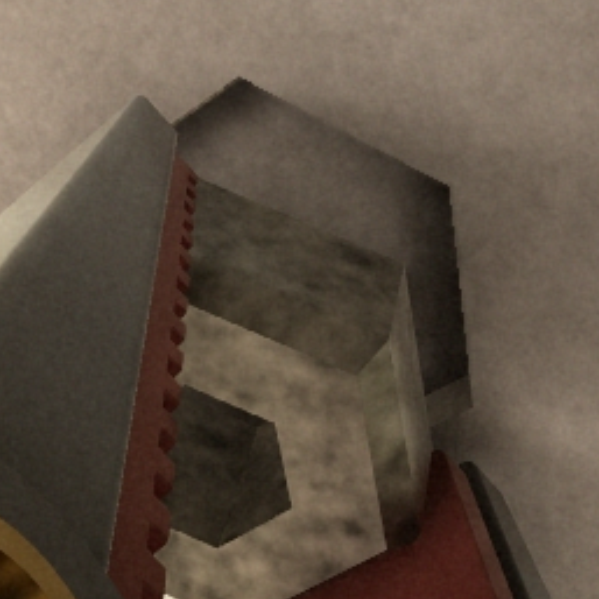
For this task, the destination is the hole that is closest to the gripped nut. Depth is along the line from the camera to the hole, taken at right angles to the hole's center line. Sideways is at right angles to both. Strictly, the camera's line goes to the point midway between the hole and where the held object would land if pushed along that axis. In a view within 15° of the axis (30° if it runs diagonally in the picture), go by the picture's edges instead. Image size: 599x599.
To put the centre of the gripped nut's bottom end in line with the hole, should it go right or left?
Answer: Left
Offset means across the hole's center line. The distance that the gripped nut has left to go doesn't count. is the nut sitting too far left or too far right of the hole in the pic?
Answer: too far right
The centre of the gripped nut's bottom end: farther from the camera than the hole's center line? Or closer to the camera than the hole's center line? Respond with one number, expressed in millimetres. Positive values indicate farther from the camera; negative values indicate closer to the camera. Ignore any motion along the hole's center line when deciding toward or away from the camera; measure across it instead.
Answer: 1.2
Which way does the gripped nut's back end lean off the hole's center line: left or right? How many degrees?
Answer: 13 degrees right
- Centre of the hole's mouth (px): (269, 291)
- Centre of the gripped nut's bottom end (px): (242, 353)
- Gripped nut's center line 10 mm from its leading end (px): (215, 423)
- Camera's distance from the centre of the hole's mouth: 12.0 cm
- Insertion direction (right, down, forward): [0.43, -0.29, 0.85]
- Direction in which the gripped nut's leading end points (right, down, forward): [0.23, -0.39, 0.89]
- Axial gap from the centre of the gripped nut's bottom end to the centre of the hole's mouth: 7.9 mm
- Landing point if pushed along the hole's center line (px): (278, 315)
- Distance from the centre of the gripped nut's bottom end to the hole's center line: 2.3 mm
